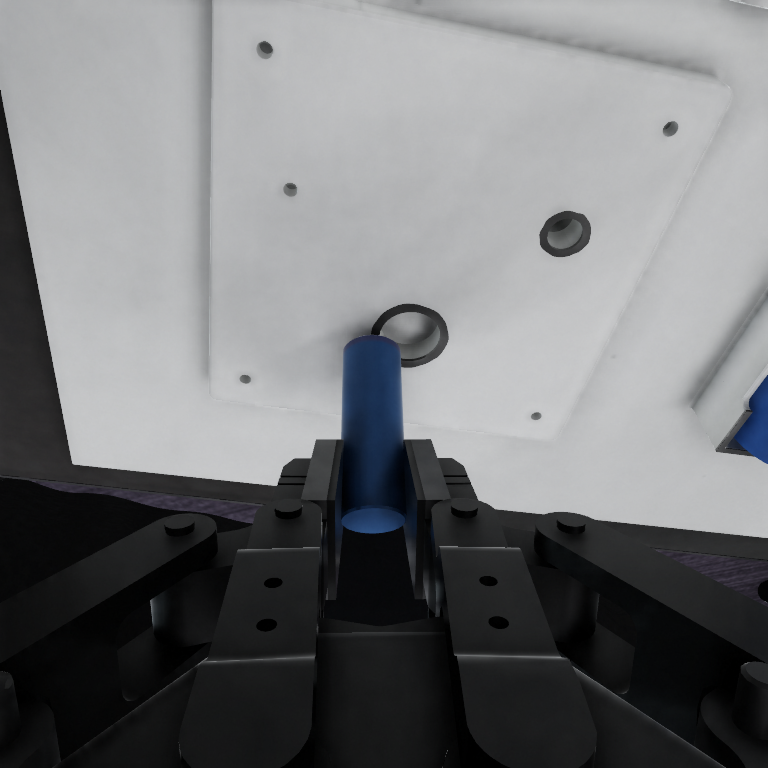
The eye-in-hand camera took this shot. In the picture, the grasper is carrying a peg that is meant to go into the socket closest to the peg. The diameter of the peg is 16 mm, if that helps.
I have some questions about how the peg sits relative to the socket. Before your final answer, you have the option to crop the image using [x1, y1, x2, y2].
[250, 240, 530, 520]
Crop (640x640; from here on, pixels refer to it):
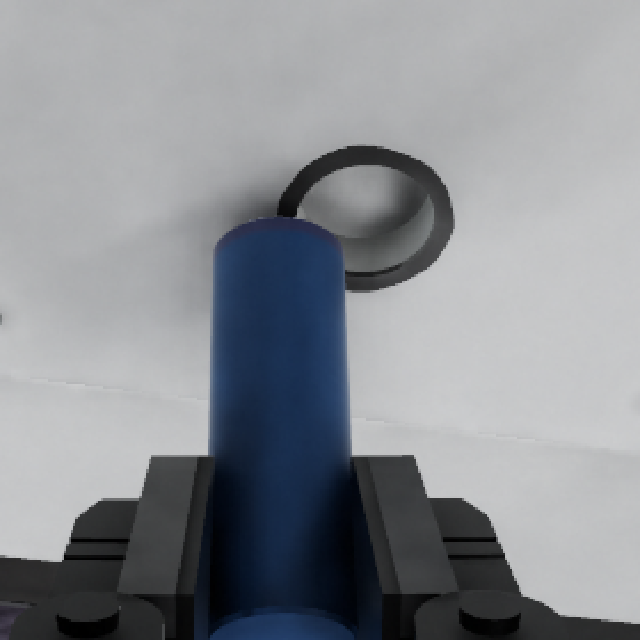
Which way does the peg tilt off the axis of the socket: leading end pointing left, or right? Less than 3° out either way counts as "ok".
ok
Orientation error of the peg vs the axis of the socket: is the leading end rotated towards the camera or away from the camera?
towards
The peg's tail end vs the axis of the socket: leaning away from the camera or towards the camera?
away
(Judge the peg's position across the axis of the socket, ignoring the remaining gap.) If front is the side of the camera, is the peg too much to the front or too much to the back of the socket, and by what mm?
Too much to the back, 1.4 mm.
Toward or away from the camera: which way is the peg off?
Away from the camera
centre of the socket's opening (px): x=365, y=222
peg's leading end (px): x=278, y=255
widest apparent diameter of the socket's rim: 139 px
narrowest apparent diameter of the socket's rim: 111 px
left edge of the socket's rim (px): x=295, y=225
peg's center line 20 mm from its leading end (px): x=279, y=394
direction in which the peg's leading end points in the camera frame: [-0.02, -0.83, 0.56]
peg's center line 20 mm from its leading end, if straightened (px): x=278, y=365
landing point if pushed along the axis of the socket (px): x=278, y=235
